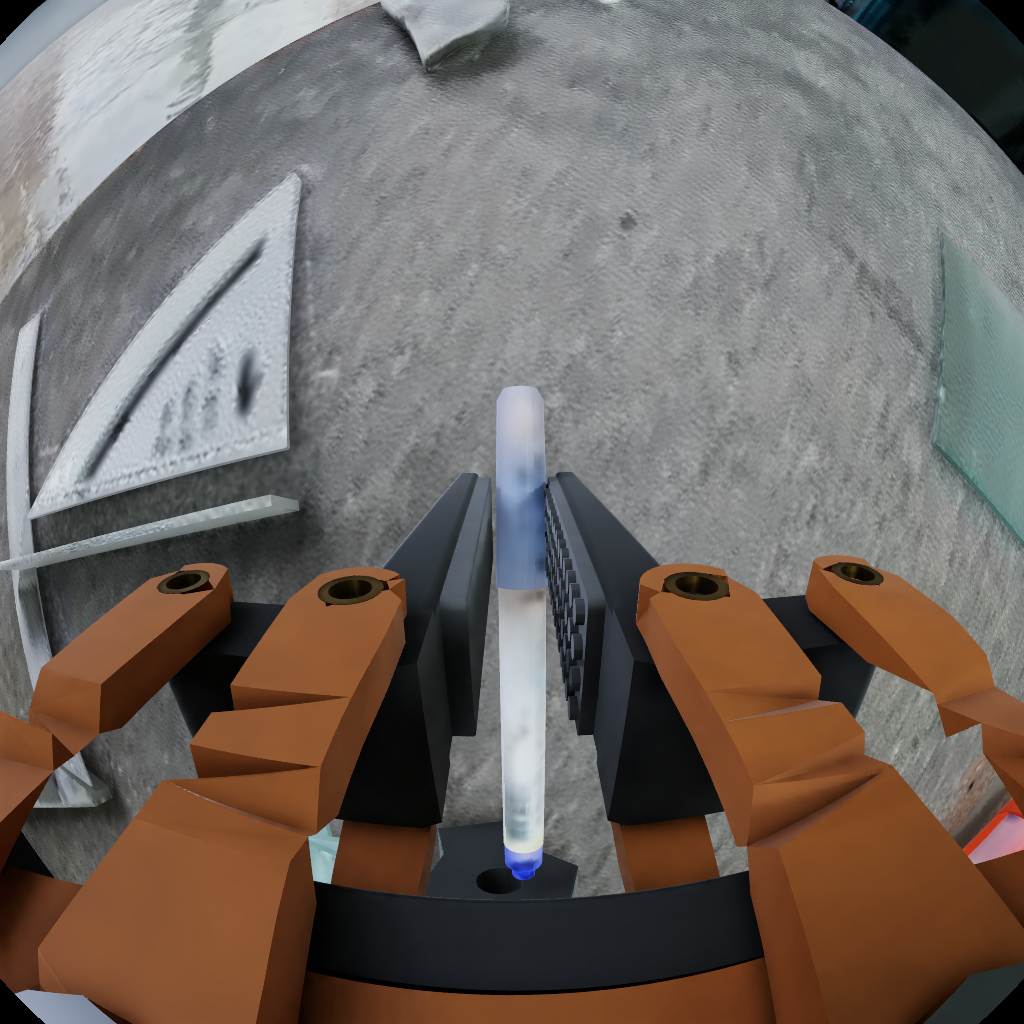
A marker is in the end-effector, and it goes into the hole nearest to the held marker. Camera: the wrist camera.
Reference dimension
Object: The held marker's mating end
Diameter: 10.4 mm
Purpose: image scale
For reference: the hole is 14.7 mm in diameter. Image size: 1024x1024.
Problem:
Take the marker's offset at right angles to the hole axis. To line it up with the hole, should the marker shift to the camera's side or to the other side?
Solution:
the other side

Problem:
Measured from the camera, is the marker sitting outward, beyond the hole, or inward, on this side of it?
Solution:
Inward

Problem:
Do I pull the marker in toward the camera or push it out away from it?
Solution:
Push it out away from the camera, 8.0 mm.

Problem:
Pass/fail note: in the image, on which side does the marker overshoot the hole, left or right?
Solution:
Right

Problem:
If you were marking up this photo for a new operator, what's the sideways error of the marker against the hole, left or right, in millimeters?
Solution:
Right, 7.2 mm

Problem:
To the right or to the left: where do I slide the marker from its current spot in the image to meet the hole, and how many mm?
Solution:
To the left, 7.2 mm

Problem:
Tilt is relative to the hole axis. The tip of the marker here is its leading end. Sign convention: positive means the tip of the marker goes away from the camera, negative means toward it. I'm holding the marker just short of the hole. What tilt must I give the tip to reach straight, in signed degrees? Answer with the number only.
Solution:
-9
